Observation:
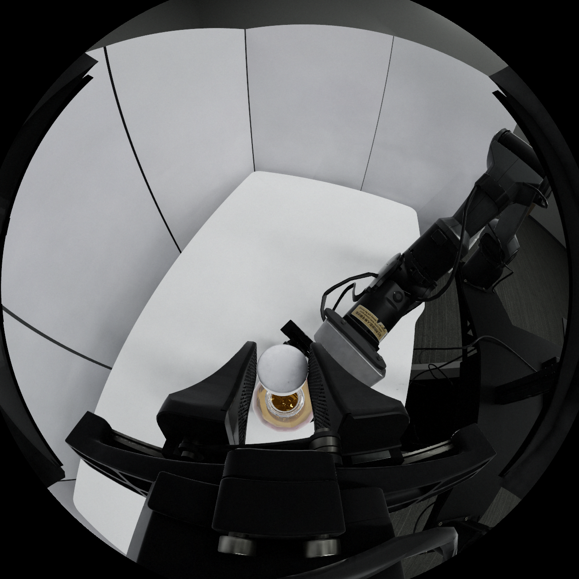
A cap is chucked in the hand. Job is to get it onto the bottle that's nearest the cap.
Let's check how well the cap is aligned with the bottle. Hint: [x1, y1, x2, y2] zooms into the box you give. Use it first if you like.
[220, 300, 340, 420]
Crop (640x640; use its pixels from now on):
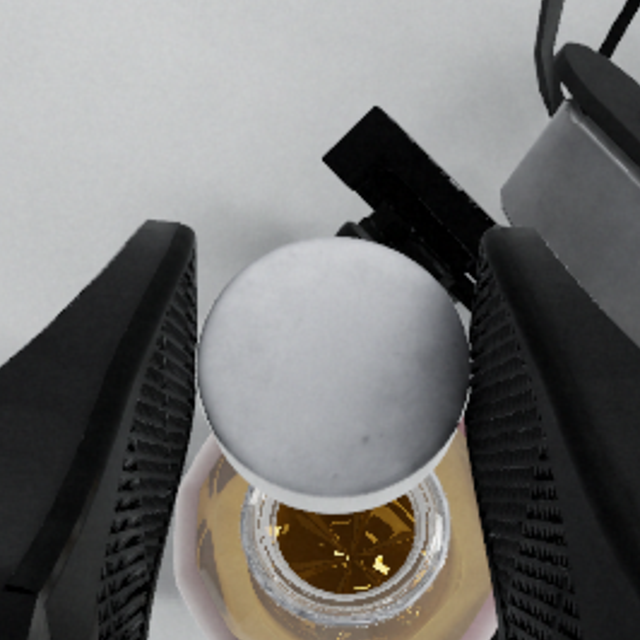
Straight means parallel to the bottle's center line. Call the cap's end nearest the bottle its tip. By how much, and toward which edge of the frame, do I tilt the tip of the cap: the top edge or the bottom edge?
5.0° toward the top edge
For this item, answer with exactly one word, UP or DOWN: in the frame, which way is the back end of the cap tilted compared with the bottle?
UP
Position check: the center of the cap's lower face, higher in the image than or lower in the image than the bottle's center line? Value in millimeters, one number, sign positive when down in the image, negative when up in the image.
-15
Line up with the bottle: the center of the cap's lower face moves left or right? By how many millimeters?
1 mm right
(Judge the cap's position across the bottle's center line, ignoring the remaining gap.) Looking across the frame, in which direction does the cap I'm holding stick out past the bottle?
To the left.
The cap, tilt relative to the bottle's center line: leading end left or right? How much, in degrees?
0.6 deg left
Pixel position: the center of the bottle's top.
[342, 522]
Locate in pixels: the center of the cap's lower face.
[334, 389]
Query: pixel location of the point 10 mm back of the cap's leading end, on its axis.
[333, 366]
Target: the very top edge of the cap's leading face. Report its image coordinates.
[335, 271]
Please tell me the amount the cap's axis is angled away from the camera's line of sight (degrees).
14.7
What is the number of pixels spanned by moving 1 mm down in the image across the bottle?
7.3
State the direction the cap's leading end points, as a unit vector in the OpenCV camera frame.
[-0.02, 0.60, 0.80]
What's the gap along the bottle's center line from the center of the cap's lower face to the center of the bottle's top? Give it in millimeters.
Unclear when looking along the axis: probably 12 to 29 mm. A look from the side would help.
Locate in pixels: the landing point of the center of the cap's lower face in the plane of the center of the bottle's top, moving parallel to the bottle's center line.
[336, 414]
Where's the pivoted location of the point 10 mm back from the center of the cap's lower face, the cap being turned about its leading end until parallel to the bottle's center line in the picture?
[332, 374]
